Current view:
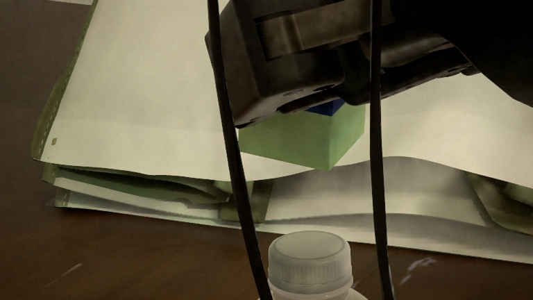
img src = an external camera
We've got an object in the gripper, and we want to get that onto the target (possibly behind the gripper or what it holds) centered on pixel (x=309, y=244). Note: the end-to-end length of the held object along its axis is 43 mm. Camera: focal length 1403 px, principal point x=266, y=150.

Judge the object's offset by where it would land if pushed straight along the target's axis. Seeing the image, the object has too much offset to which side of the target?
The left
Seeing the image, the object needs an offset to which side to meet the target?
The right
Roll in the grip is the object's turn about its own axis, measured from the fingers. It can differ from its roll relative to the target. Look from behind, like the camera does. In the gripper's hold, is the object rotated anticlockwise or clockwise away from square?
It's rotated anticlockwise by 33 degrees.
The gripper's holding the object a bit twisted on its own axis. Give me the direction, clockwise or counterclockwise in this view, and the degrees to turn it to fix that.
Clockwise, 33°
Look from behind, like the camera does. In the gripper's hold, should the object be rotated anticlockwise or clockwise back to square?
It should be rotated clockwise by 33 degrees.
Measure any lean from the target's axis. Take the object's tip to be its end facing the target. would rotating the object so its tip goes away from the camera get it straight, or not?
no
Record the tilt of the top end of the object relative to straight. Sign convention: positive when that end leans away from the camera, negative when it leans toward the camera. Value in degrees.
-6°
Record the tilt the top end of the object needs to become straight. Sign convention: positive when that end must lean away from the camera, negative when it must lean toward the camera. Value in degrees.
6°
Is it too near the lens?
Yes
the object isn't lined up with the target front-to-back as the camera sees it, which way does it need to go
back, away from the camera
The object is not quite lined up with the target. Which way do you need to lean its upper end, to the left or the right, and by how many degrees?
To the left, 4°
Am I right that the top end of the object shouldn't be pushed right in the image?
Yes
